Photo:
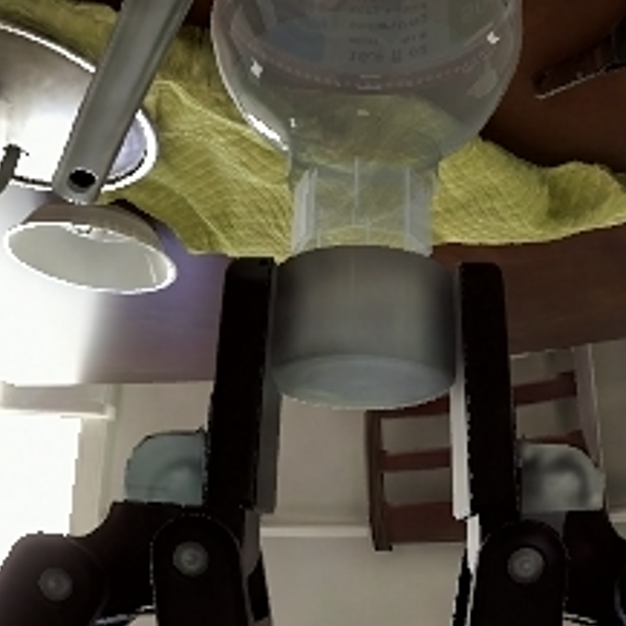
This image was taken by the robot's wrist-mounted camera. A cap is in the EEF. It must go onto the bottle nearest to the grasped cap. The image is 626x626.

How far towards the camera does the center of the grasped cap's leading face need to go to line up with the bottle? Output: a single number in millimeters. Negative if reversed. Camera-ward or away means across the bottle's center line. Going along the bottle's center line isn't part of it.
-9.0
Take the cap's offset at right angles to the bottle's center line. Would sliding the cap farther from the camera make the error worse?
No
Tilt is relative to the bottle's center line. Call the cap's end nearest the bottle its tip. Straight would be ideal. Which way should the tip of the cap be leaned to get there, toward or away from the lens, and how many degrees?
Toward the lens, 5°
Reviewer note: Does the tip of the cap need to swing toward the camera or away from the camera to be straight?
The tip needs to swing 5° toward the camera.
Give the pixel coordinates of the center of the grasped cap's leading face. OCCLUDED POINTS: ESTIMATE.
(361, 286)
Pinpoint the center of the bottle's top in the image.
(360, 253)
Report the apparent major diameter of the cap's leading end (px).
187
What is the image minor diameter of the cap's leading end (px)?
79
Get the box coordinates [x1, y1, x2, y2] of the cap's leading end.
[268, 242, 455, 322]
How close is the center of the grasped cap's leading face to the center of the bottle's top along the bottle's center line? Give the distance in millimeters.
9.6 mm
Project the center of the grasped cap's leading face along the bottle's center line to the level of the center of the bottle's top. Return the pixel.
(363, 232)
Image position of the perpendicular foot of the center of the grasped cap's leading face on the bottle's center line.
(359, 305)
